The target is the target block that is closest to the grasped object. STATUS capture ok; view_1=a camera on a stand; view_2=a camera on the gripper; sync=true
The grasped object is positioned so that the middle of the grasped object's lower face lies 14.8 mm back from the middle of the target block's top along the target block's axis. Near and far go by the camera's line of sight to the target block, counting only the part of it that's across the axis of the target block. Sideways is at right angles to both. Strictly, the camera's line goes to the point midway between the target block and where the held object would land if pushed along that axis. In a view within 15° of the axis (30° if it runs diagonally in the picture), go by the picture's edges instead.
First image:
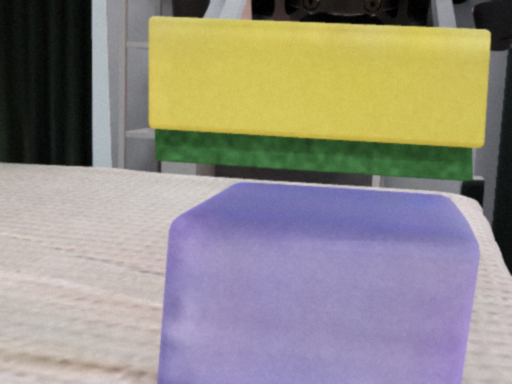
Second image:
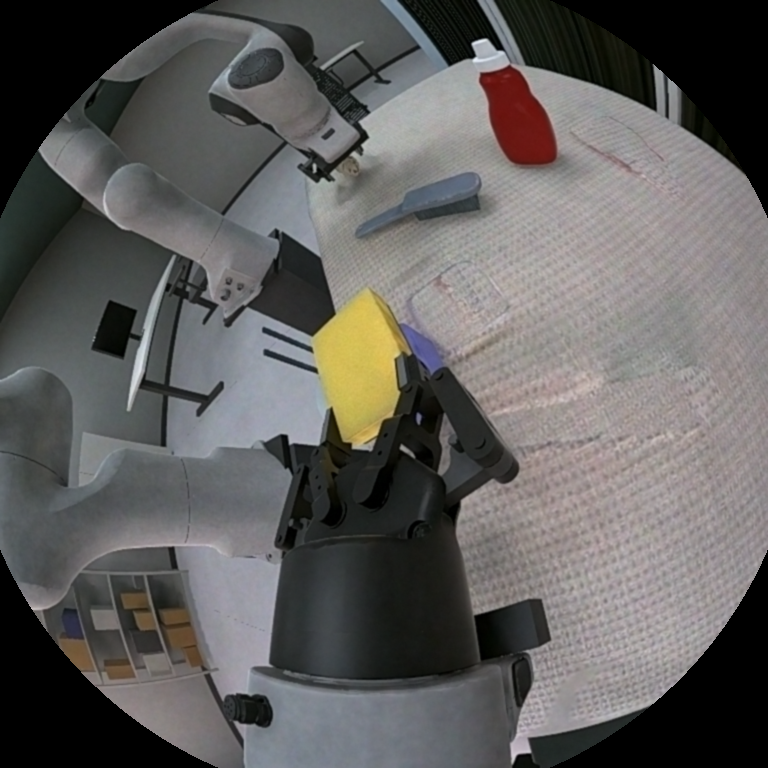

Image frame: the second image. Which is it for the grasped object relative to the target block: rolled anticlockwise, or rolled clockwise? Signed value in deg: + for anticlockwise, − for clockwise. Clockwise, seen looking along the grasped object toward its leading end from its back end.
3

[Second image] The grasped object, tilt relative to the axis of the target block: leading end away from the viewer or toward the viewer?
Toward

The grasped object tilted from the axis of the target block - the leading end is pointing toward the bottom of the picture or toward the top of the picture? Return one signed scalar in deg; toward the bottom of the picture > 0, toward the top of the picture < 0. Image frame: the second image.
0

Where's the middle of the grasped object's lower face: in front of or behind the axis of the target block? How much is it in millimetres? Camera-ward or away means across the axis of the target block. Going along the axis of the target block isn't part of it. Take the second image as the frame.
6.1 mm in front

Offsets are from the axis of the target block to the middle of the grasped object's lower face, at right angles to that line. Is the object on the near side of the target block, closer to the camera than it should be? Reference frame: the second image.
Yes
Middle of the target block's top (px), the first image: (333, 203)
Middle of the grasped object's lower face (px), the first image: (323, 145)
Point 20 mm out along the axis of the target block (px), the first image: (337, 128)
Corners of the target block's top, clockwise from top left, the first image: (170, 216), (236, 178), (456, 193), (478, 240)
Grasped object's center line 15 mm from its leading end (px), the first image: (326, 89)
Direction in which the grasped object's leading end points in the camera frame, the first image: [-0.05, 0.98, 0.18]
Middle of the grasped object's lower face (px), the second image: (377, 370)
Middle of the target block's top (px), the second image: (382, 373)
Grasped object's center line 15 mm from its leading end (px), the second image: (365, 365)
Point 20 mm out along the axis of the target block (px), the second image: (367, 366)
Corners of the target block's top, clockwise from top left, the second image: (343, 362), (400, 320), (431, 387), (363, 427)
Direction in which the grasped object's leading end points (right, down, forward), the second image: [0.58, 0.24, 0.78]
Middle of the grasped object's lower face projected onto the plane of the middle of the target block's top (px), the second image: (387, 375)
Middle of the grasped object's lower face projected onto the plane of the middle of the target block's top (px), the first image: (320, 199)

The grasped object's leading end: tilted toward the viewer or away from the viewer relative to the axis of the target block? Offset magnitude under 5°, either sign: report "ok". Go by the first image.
ok
